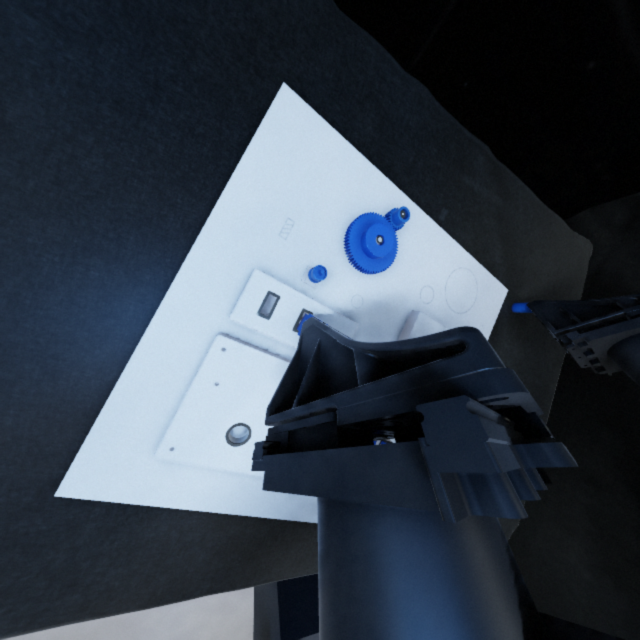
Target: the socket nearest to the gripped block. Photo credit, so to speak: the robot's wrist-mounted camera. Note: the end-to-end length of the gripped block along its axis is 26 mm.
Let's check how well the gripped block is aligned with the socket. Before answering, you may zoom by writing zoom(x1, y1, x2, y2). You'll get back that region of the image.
zoom(230, 280, 330, 380)
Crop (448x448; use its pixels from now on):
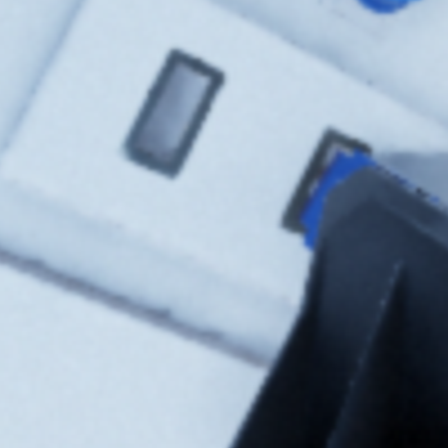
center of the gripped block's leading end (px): [332, 191]
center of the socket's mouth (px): [334, 191]
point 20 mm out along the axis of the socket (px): [358, 200]
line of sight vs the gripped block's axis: 30°
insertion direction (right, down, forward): [-0.31, -0.08, 0.95]
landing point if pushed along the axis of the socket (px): [324, 188]
